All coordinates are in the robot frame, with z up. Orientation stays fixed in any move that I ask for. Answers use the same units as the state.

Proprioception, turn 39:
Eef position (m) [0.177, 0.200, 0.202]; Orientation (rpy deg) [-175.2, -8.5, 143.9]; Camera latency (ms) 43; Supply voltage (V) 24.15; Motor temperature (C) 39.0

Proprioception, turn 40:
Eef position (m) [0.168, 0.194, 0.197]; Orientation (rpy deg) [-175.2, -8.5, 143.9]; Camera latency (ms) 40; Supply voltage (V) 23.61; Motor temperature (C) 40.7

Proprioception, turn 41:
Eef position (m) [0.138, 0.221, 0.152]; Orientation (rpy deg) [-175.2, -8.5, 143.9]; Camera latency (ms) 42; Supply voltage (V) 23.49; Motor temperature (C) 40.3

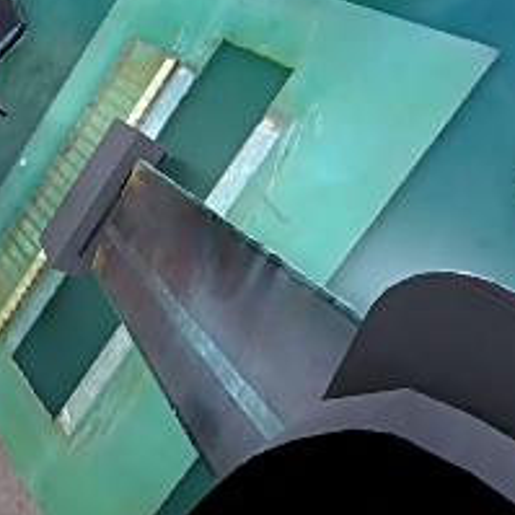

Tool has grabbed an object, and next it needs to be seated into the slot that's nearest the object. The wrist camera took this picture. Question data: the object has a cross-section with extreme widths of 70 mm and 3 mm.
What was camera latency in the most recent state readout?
42 ms

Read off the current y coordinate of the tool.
0.221

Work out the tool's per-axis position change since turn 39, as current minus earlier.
[-0.039, 0.021, -0.050]
